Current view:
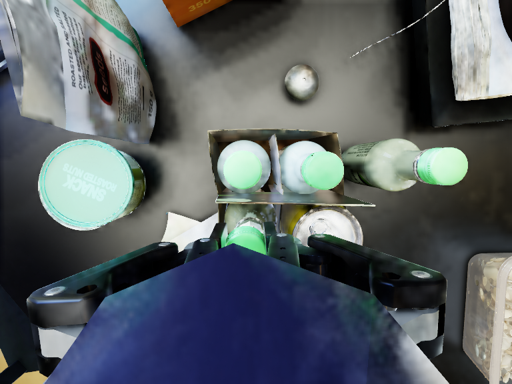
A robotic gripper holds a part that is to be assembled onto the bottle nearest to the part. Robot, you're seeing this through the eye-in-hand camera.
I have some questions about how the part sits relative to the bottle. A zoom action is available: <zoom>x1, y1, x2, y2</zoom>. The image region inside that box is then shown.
<zoom>190, 210, 290, 310</zoom>
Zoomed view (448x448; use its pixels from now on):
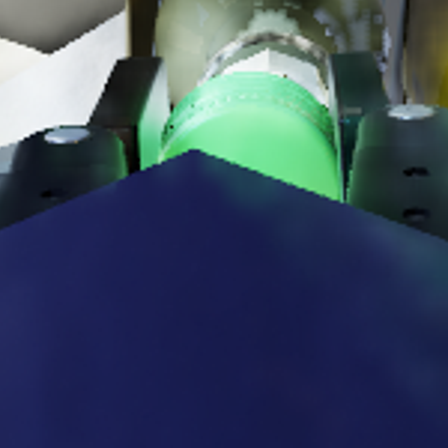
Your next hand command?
Shift the part 3.0 mm right. Then push it straight on.
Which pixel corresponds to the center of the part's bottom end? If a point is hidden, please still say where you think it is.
[250, 158]
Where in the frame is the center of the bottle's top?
[271, 135]
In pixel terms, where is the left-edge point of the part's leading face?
[159, 156]
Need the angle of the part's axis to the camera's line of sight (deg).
17 degrees
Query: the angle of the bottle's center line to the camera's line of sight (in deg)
16 degrees
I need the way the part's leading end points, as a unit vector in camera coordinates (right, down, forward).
[-0.03, -0.11, 0.99]
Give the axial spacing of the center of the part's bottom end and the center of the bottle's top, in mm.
12.8 mm
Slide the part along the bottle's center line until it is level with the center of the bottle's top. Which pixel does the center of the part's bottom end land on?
[251, 132]
